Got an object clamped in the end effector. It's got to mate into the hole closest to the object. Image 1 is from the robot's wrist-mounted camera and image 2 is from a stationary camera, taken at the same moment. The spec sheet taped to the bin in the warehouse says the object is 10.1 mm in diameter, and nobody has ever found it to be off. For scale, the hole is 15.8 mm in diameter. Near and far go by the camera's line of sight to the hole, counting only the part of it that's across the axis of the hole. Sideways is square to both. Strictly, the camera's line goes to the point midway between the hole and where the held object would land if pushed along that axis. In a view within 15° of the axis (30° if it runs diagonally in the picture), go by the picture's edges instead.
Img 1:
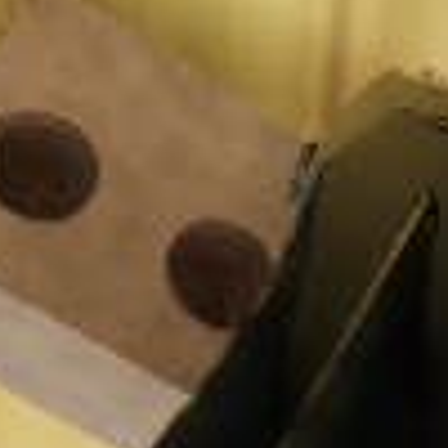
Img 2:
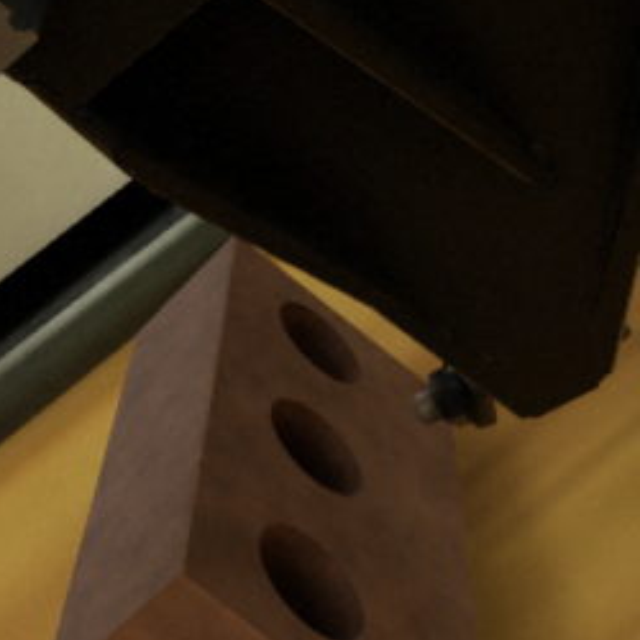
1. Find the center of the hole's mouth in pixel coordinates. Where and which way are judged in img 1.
(222, 272)
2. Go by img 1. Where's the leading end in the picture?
(296, 210)
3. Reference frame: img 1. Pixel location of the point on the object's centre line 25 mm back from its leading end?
(427, 89)
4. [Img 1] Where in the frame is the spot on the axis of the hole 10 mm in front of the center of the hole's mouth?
(255, 242)
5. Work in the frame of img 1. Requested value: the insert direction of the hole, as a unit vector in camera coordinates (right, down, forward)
[-0.48, 0.49, 0.73]
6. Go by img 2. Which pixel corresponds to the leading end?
(419, 411)
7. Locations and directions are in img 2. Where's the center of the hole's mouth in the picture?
(316, 446)
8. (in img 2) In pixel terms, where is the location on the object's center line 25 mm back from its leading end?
(607, 328)
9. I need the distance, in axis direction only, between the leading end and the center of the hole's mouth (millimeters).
14 mm
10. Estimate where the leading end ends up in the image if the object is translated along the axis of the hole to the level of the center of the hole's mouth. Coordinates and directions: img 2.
(343, 476)
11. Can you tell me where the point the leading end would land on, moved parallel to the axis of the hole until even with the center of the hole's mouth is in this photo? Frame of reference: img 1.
(249, 254)
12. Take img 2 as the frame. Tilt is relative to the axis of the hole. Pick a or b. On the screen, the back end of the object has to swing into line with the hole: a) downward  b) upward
b
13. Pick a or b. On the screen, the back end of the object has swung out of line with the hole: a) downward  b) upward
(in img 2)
a
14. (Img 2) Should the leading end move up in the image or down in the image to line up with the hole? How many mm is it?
up, 5 mm
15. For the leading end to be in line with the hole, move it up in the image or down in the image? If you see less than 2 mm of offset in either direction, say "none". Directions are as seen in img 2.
up
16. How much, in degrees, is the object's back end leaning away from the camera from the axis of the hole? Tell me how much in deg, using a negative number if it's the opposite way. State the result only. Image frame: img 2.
+1.3
